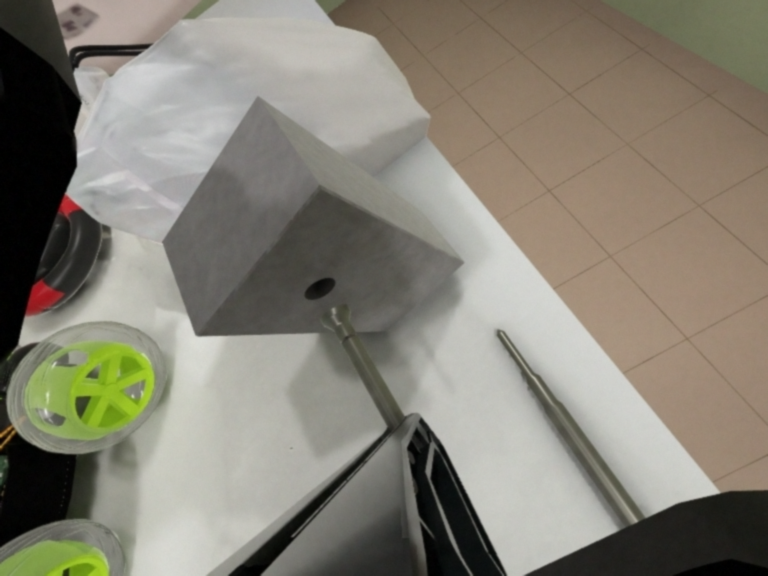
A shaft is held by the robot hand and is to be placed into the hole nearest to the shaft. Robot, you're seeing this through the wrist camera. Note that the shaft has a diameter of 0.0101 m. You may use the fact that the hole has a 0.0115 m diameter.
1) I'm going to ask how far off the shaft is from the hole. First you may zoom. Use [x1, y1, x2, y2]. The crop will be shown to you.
[240, 260, 440, 460]
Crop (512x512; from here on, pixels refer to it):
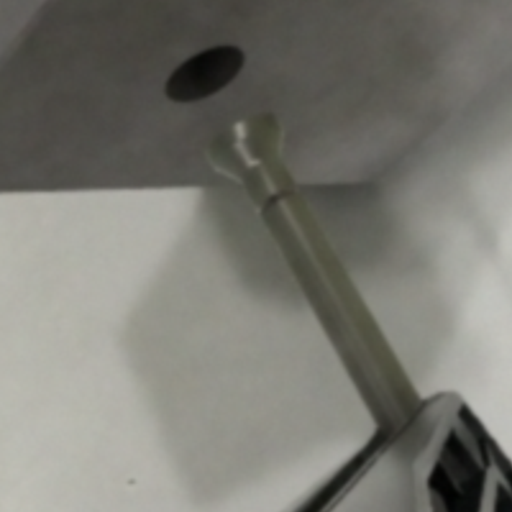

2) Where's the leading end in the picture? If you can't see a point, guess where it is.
[239, 132]

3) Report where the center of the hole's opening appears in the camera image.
[205, 74]

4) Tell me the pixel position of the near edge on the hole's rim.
[194, 55]

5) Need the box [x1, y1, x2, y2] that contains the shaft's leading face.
[204, 109, 274, 154]

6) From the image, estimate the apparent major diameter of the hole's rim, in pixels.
87 px

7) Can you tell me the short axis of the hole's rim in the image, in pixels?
42 px

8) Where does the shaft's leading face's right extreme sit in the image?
[274, 112]

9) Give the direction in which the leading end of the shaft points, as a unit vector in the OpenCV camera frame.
[-0.52, -0.81, 0.28]

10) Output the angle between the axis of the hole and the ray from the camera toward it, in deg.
61°

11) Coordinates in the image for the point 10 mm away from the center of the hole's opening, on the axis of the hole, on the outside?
[240, 133]

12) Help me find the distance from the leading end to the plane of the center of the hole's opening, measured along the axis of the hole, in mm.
9.7 mm

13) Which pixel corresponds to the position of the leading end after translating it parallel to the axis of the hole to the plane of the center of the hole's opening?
[206, 74]

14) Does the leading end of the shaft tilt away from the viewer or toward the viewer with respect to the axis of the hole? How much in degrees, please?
toward, 7°

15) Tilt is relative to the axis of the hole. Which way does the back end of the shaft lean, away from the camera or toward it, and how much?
Away from the camera, 7 degrees.

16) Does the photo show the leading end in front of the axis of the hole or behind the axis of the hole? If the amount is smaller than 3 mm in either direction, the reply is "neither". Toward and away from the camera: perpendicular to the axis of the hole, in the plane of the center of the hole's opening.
neither
